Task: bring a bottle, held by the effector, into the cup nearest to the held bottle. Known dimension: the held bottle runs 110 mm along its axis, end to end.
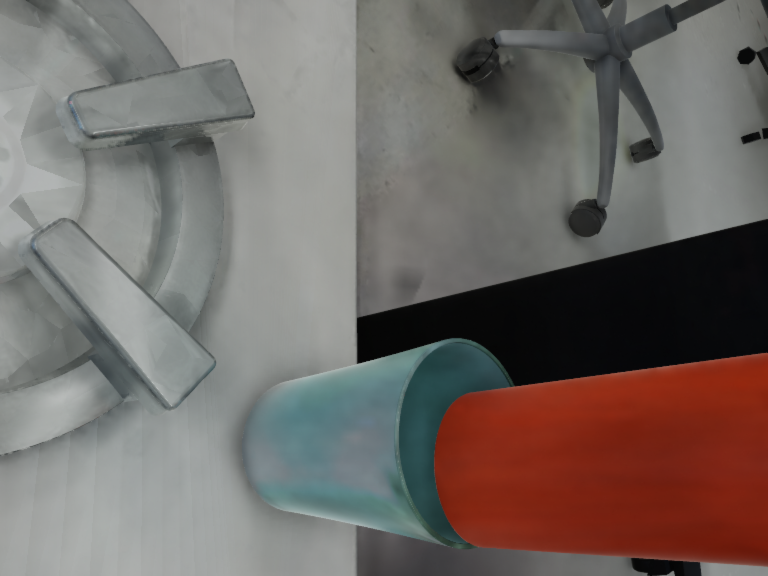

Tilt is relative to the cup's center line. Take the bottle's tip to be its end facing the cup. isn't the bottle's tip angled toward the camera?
yes
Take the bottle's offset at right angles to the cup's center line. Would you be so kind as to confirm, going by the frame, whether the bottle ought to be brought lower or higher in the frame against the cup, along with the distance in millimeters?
Higher, 6.3 mm
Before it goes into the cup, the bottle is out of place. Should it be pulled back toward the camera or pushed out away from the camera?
Pulled back
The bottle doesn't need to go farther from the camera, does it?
No, it doesn't.
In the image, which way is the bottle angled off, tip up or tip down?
Tip down
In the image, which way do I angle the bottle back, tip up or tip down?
Tip up
